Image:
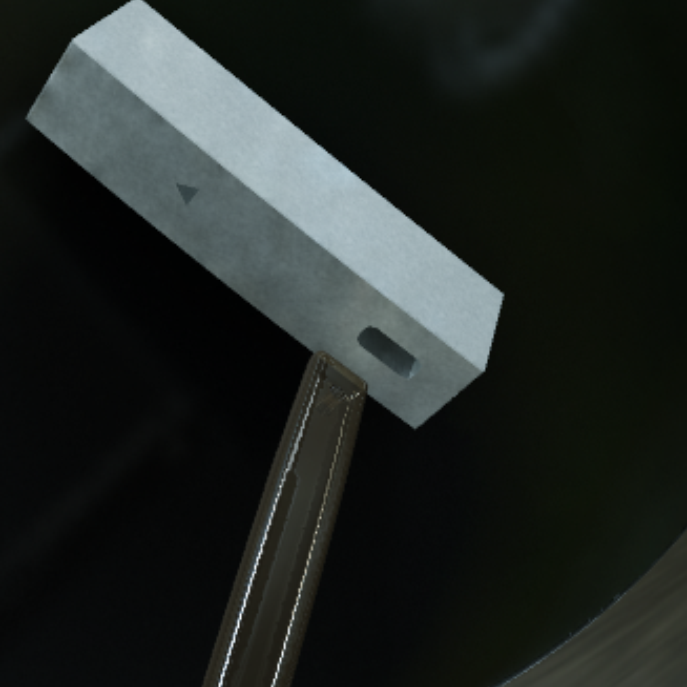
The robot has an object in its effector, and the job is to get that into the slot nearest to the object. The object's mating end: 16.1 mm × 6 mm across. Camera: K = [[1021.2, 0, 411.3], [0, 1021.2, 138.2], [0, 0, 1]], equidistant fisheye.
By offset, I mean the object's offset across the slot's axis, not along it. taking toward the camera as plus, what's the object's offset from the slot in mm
-10 mm

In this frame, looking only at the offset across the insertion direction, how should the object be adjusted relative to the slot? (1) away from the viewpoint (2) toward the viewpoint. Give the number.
2

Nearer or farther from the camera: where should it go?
nearer

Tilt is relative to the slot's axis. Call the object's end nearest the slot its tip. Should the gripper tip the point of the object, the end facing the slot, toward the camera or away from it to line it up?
Toward the camera

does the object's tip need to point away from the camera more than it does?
no

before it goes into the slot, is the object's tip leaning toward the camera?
no

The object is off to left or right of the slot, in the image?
Left

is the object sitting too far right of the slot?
no

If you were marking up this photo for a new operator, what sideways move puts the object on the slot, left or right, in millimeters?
Right, 9 mm

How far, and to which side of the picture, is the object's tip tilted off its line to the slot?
4.9° to the left

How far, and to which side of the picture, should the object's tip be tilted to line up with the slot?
4.9° to the right
